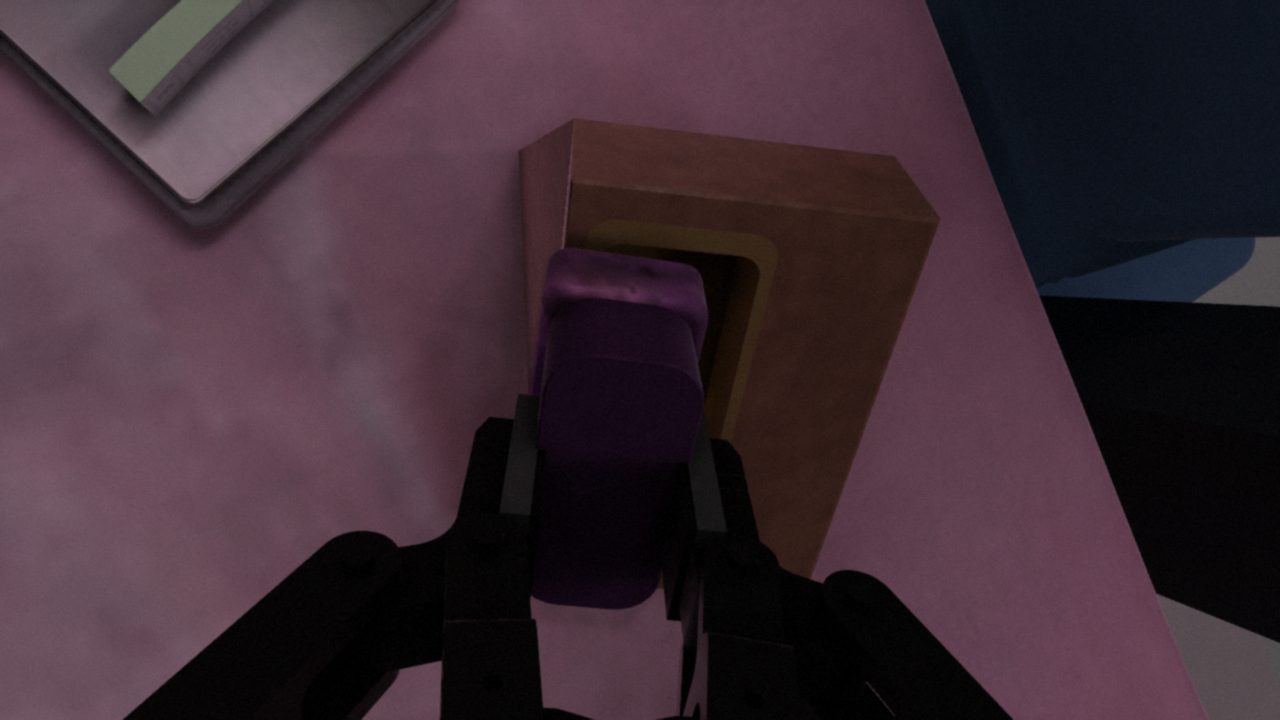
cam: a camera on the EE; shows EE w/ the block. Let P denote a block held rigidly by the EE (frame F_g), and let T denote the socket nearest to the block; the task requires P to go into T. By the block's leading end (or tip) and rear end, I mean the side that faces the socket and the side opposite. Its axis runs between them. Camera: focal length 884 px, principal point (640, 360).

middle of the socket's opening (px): (660, 374)
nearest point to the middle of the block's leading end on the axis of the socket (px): (662, 397)
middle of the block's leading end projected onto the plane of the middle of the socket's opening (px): (605, 356)
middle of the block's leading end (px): (605, 379)
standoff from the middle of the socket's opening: 9 mm
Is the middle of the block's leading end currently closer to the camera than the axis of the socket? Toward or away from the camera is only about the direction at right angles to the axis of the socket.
yes
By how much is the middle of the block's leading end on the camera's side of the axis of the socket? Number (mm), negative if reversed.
6
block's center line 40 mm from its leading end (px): (608, 495)
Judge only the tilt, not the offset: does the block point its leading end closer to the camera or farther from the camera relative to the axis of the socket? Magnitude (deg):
farther, 3.2°
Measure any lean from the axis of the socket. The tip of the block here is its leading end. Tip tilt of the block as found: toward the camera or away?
As found, the tip is tilted 3.2° away from the camera.
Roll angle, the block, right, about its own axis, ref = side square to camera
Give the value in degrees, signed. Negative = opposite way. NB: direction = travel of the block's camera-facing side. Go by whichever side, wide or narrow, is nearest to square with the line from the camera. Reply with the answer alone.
10.0
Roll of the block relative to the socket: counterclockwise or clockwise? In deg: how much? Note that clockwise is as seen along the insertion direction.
clockwise, 2.3°
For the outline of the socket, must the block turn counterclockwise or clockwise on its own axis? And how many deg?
counterclockwise, 2.3°
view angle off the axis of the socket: 35.9°
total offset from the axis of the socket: 14 mm
